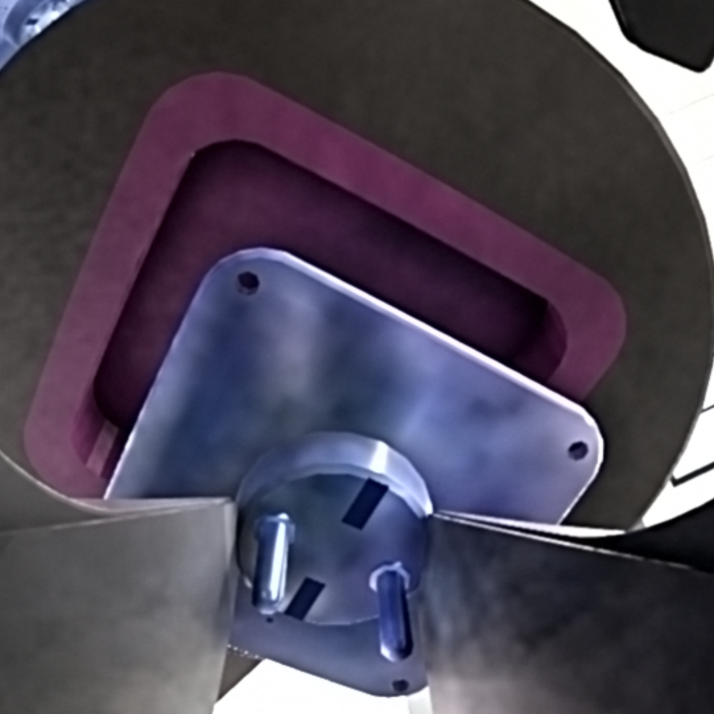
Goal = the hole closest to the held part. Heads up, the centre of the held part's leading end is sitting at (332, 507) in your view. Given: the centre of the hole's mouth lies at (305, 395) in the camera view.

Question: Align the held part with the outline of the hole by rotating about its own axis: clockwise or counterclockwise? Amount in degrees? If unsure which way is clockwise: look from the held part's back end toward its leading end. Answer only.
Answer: 0°
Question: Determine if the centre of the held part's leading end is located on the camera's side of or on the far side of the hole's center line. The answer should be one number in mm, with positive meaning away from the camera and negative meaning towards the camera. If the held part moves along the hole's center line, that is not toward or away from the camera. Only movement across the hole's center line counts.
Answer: 9.6
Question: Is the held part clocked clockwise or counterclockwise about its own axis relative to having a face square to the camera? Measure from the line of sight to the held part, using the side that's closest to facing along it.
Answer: clockwise
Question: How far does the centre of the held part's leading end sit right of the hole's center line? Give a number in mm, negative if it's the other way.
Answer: 5.5
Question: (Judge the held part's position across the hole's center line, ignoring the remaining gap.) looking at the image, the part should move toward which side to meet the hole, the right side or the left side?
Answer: the left side
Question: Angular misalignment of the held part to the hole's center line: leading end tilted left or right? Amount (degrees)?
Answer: left, 1°
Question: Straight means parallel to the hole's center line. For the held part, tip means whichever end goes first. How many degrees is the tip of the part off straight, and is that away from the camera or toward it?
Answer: 7°, away from the camera
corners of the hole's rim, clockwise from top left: (205, 116), (590, 324), (382, 589), (58, 458)
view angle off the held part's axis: 33°
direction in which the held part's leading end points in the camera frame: [-0.11, -0.41, 0.91]
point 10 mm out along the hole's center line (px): (301, 430)
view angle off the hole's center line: 33°
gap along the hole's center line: 16.6 mm
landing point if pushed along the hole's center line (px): (334, 444)
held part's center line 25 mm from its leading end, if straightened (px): (331, 630)
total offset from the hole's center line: 11.1 mm
